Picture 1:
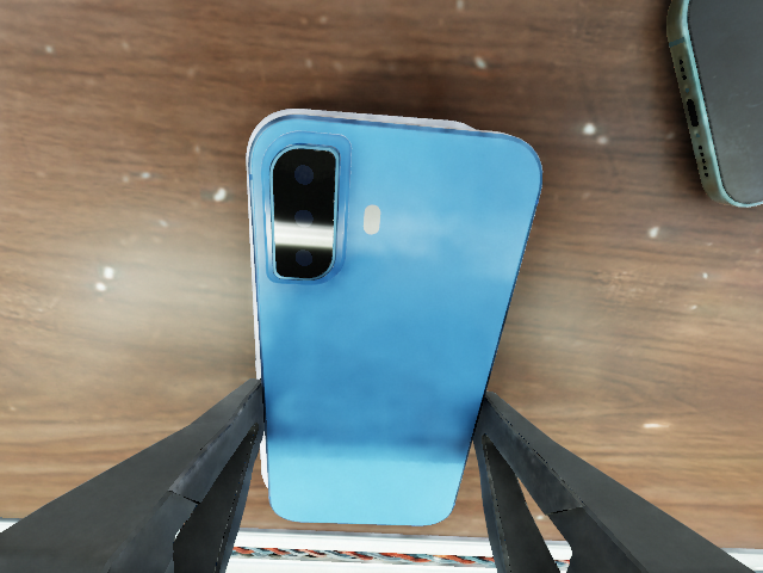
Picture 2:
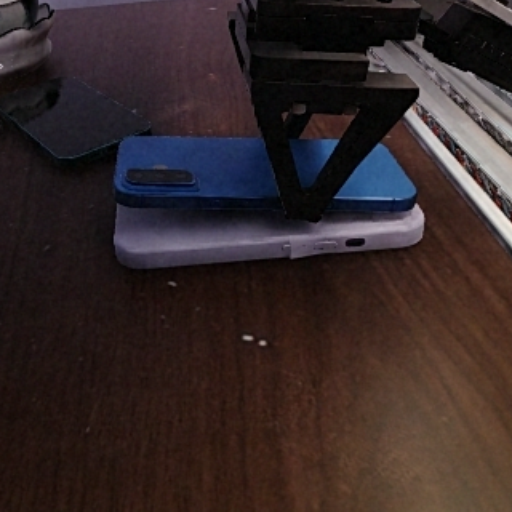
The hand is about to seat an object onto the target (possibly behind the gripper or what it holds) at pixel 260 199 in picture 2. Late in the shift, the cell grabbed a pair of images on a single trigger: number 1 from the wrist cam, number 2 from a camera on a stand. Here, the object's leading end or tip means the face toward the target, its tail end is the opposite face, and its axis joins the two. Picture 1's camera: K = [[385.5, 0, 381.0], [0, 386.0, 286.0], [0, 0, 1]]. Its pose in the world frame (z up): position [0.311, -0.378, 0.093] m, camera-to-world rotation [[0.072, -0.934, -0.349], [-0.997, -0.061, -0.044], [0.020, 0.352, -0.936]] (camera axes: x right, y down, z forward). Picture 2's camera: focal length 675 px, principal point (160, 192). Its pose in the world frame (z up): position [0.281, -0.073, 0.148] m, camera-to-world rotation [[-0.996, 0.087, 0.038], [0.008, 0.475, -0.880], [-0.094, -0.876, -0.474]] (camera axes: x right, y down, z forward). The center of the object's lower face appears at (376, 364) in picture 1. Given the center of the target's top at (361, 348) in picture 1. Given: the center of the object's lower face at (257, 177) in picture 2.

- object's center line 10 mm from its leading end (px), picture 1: (376, 385)
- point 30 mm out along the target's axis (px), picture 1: (358, 402)
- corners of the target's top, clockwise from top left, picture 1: (241, 104), (504, 125), (439, 509), (262, 503)
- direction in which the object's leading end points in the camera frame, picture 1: [-0.02, -0.45, 0.89]
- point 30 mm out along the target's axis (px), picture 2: (259, 147)
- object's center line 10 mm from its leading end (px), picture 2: (259, 160)
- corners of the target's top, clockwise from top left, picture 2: (119, 179), (385, 156), (433, 224), (112, 252)
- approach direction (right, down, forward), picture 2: [0.09, 0.88, 0.47]
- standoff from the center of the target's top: 10 mm
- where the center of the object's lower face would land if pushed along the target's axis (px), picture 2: (258, 195)
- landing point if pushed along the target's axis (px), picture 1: (376, 348)
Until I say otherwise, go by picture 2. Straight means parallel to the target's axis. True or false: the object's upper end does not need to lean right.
true
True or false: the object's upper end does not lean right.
false
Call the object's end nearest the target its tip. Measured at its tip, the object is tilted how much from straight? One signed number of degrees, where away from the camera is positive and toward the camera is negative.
-2°
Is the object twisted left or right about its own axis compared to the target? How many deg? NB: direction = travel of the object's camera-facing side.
left, 1°
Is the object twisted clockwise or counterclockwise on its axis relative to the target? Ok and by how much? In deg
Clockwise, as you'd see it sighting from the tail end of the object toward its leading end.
clockwise, 1°
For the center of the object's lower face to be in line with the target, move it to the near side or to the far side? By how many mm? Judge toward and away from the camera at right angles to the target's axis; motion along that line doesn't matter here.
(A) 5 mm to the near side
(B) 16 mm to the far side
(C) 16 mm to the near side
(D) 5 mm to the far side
A
